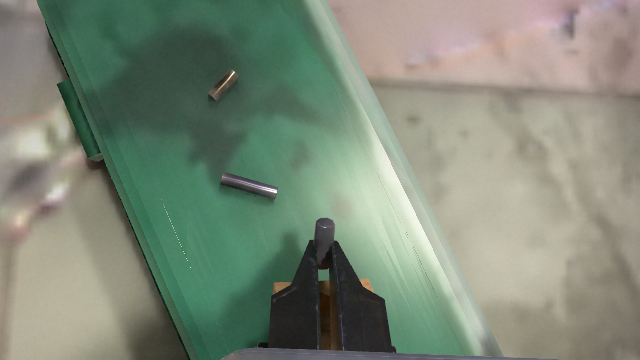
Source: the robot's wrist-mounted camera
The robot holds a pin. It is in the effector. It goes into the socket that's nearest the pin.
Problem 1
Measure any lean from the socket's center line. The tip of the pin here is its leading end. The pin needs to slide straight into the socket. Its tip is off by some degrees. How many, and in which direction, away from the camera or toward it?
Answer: 5 degrees, away from the camera.

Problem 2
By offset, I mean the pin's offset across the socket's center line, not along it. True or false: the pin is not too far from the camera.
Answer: False
